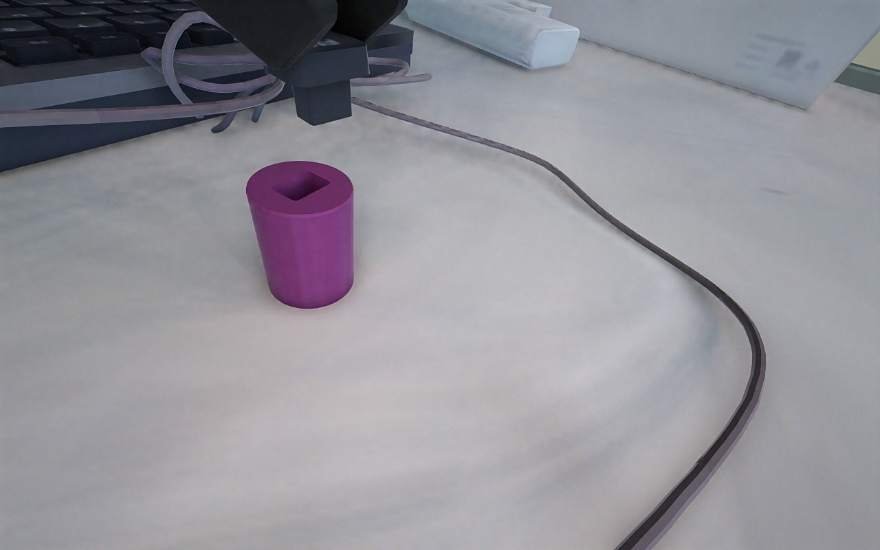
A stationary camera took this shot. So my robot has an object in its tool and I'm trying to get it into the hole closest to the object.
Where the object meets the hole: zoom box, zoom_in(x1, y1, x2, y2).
zoom_in(220, 40, 450, 270)
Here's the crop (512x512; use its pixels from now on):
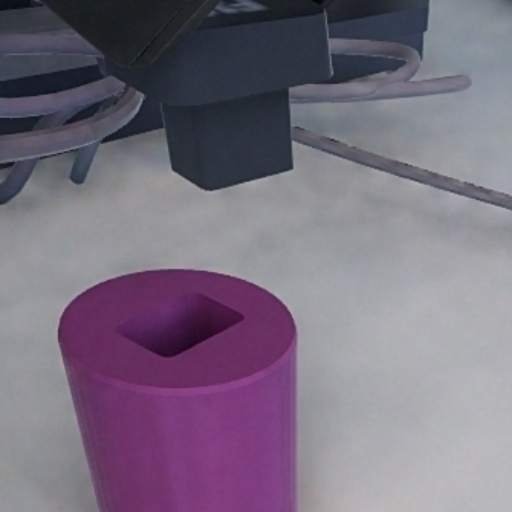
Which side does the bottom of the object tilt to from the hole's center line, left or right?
Right
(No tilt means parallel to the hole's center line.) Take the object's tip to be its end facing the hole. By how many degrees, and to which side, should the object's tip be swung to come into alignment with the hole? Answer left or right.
3.2 degrees, left
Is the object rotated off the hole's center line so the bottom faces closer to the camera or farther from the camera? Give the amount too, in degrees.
Farther, 0.5°
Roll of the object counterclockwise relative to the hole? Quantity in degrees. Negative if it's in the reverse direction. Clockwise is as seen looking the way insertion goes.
-12.5
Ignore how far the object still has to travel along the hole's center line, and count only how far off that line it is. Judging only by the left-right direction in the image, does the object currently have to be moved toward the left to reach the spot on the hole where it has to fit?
Yes
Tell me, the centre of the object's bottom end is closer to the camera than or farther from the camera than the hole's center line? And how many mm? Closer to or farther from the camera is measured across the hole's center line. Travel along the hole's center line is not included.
Farther, 1.4 mm
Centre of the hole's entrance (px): (181, 323)
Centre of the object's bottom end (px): (233, 167)
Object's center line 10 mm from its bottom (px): (218, 28)
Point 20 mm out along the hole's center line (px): (153, 81)
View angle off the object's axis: 67.7°
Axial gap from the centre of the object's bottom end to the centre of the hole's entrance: 13.5 mm
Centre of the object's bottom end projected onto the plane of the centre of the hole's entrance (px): (242, 315)
